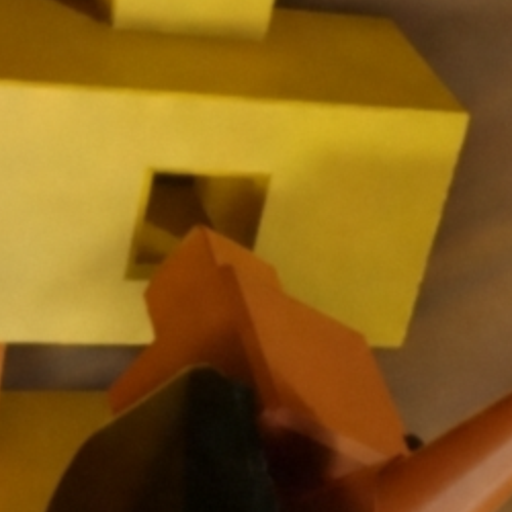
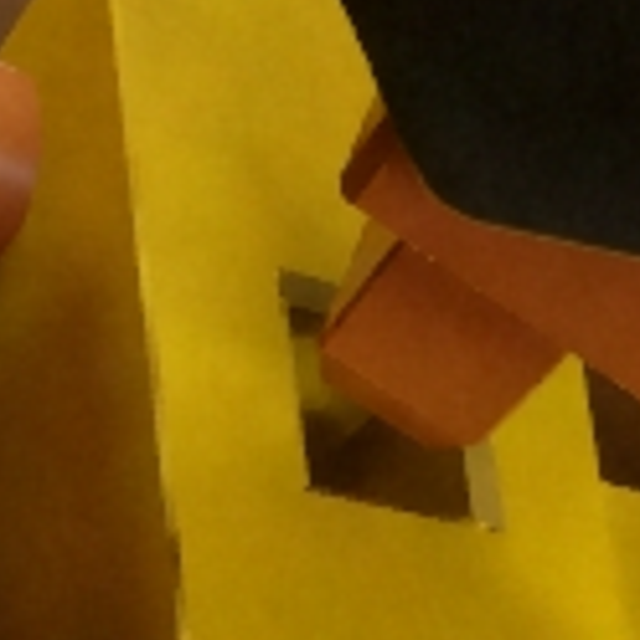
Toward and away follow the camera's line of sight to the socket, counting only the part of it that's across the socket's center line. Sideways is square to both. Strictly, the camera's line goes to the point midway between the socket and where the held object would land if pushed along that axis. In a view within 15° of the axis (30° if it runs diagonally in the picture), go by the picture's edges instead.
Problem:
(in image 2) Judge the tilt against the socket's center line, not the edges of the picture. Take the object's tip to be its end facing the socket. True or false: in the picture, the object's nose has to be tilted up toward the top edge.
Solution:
True

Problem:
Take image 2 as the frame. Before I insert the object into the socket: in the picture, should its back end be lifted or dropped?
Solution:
Dropped

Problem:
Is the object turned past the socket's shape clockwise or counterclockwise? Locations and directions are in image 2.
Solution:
clockwise

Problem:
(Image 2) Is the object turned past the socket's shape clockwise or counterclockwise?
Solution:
clockwise

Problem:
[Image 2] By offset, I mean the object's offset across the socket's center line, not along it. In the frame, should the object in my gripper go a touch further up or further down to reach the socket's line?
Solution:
down

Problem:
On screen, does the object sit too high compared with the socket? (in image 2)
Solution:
Yes

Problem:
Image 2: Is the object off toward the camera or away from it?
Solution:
toward

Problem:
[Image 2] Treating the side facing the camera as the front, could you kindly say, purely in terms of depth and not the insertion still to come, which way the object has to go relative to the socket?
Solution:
Toward the back

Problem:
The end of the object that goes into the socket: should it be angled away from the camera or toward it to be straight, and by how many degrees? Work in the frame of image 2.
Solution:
Toward the camera, 2°

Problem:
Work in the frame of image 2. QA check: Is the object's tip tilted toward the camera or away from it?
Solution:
The tip is tilted 2° away from the camera.
